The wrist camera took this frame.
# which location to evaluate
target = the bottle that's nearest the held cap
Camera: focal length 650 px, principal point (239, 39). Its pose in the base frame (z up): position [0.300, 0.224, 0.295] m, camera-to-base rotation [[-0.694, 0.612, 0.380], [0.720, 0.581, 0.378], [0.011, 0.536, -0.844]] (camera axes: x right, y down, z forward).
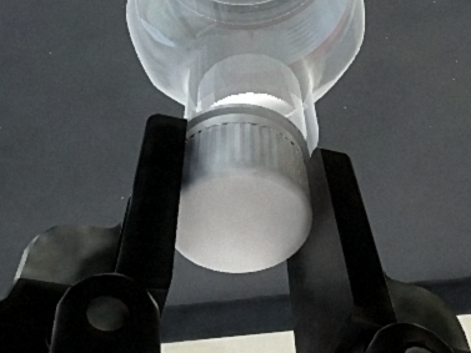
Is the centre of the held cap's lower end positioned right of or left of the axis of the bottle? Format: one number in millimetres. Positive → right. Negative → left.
-3
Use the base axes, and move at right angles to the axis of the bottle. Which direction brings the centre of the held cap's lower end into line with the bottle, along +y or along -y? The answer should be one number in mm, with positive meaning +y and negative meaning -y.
2
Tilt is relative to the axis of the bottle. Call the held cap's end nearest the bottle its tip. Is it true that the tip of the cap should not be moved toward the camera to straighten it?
No
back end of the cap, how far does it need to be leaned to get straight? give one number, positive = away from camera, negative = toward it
+1.6°
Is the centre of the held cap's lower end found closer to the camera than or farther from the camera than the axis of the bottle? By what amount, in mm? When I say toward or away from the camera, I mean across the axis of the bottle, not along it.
0 mm
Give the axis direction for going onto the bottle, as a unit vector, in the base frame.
[0.00, 0.00, -1.00]
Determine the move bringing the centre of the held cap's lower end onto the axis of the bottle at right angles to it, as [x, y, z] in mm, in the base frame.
[-1.9, 1.9, 0.0]
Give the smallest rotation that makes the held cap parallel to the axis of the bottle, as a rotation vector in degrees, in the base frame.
[-1, 1, 0]
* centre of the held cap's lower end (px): (237, 159)
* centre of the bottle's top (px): (250, 137)
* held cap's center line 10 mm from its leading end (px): (237, 197)
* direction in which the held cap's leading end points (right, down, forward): [-0.01, -0.51, 0.86]
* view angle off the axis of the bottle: 41.0°
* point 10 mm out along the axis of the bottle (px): (252, 173)
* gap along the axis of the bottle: 6 mm
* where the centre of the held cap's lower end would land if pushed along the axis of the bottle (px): (237, 138)
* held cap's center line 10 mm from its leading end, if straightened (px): (237, 199)
